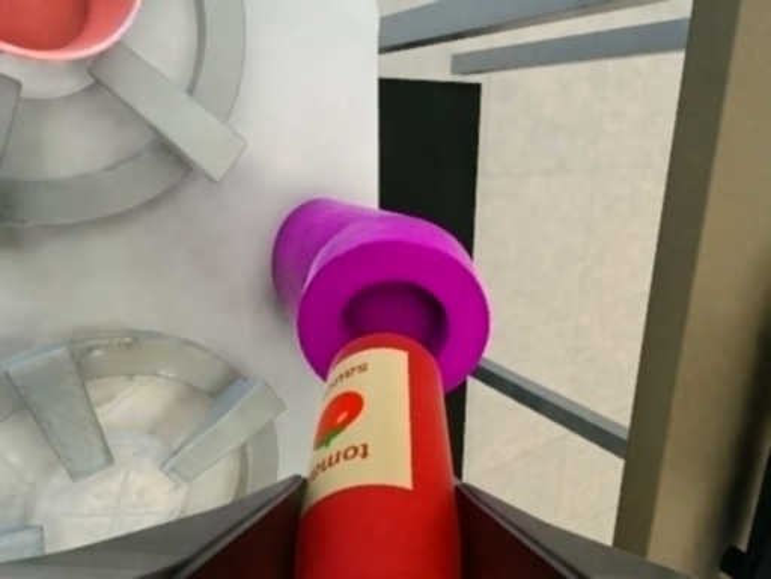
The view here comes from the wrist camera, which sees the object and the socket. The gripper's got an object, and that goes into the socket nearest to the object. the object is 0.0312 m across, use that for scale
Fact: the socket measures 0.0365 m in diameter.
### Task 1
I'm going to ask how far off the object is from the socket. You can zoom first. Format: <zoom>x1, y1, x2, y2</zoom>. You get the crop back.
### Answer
<zoom>160, 119, 620, 579</zoom>
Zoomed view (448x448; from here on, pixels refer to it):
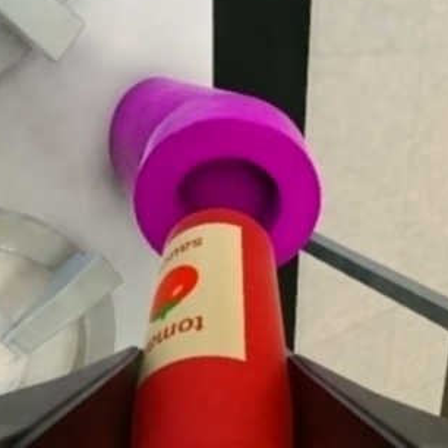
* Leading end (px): (218, 253)
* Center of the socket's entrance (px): (227, 205)
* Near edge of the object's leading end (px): (217, 206)
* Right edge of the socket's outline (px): (281, 205)
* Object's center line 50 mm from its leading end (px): (213, 399)
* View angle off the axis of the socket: 30°
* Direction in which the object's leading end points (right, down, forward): [0.02, -0.43, 0.90]
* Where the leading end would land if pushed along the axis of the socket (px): (218, 201)
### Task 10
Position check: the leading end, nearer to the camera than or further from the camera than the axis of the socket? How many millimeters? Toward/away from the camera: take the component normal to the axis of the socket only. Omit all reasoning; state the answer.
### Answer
Nearer, 1.7 mm
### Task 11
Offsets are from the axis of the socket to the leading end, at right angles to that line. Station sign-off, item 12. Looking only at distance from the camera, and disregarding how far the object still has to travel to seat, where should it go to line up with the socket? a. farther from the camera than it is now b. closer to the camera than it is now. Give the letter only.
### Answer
a
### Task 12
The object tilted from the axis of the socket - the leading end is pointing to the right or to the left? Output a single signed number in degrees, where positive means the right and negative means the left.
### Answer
1
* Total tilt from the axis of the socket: 1°
